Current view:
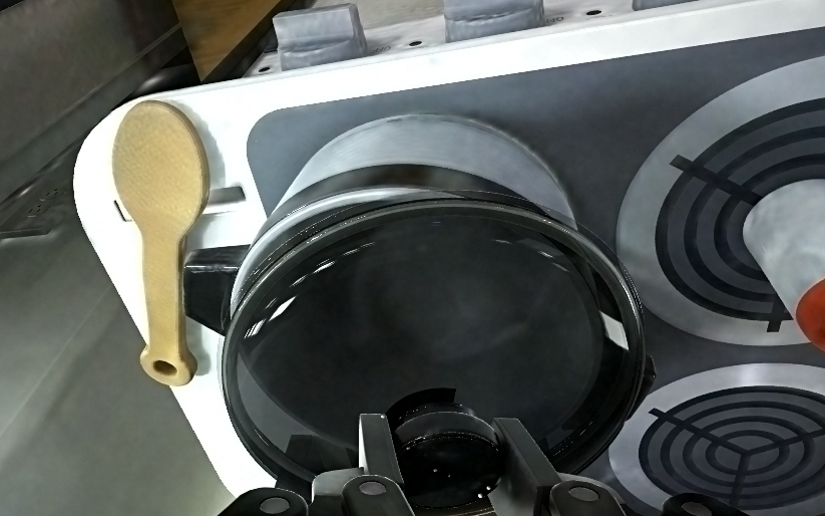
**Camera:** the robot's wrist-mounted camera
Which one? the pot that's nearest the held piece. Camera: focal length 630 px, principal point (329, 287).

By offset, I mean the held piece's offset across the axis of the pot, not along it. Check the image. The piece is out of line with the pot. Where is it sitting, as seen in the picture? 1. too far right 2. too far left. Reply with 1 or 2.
1

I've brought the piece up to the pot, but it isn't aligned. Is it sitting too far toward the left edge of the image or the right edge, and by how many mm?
The right edge, 7 mm

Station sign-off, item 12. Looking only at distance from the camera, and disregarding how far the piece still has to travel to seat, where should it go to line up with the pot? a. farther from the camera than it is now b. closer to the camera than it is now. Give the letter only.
a

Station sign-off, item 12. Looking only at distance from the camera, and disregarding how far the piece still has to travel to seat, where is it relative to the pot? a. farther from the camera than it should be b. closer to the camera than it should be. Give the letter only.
b

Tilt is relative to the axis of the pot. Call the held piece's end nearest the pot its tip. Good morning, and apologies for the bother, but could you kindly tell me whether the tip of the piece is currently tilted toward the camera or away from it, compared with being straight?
Away

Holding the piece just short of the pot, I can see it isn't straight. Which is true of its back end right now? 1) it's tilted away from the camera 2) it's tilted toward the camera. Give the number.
2

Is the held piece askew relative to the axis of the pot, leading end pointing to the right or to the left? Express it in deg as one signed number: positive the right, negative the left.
-12

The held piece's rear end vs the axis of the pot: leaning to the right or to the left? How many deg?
Right, 12°

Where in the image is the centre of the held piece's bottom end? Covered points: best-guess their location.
(426, 371)

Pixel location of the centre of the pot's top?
(404, 352)

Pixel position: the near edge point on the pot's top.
(426, 192)

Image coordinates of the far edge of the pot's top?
(390, 461)

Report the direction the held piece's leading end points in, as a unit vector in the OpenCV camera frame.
[-0.01, -0.60, 0.80]

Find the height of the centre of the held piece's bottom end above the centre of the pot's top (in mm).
25 mm

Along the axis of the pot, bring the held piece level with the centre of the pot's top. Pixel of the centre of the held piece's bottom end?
(433, 315)
